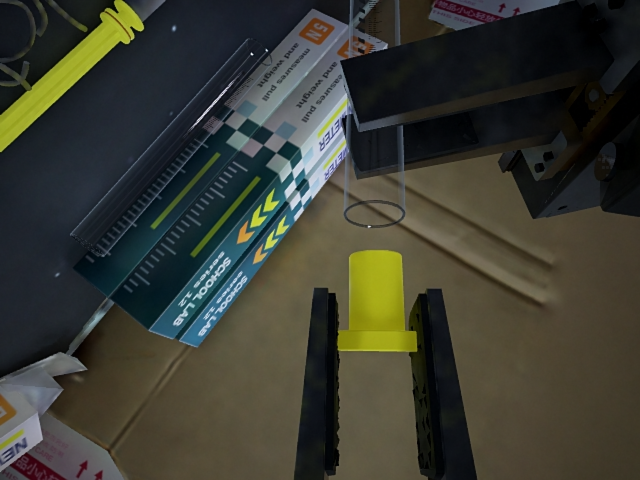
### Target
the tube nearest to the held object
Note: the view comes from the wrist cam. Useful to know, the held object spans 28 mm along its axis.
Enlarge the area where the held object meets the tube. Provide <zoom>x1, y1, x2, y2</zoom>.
<zoom>260, 150, 460, 350</zoom>
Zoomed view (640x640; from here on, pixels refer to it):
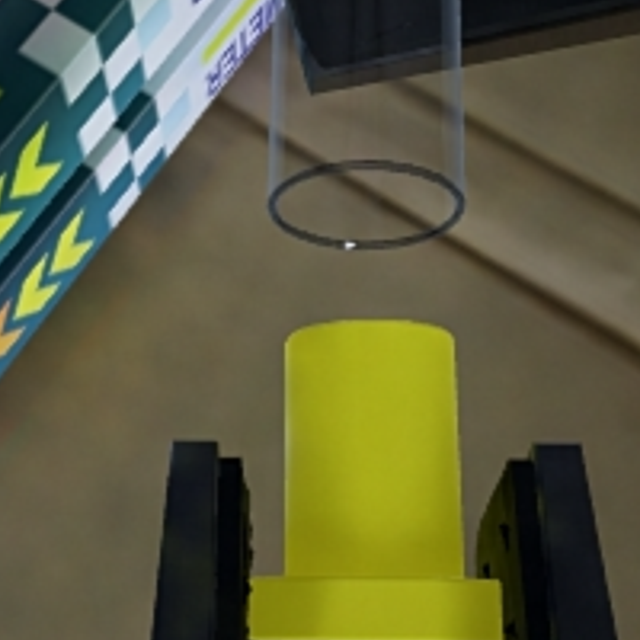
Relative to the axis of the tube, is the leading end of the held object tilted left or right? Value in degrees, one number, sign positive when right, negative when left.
-1
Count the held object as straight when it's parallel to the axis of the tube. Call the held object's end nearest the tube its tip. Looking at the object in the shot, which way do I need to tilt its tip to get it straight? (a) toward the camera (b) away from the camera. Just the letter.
b
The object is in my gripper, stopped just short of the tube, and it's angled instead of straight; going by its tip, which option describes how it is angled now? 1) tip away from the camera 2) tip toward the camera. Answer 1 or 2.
2
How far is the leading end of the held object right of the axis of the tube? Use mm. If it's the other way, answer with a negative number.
0.4
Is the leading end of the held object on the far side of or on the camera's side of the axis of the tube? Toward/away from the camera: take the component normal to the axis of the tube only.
Far side
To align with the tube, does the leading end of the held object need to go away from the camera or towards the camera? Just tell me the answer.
Towards
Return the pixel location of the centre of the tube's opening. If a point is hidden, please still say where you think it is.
[365, 211]
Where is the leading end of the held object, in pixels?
[369, 337]
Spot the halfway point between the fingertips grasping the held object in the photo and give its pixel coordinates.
[367, 501]
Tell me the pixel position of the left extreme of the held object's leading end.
[286, 338]
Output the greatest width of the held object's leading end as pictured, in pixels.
167 px
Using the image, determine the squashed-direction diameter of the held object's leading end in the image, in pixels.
37 px
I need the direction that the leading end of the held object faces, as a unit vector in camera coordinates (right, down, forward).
[0.01, -0.97, 0.26]
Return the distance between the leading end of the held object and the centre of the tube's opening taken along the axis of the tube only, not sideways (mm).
10.9 mm
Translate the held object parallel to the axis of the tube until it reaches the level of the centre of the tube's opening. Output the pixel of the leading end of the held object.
[369, 234]
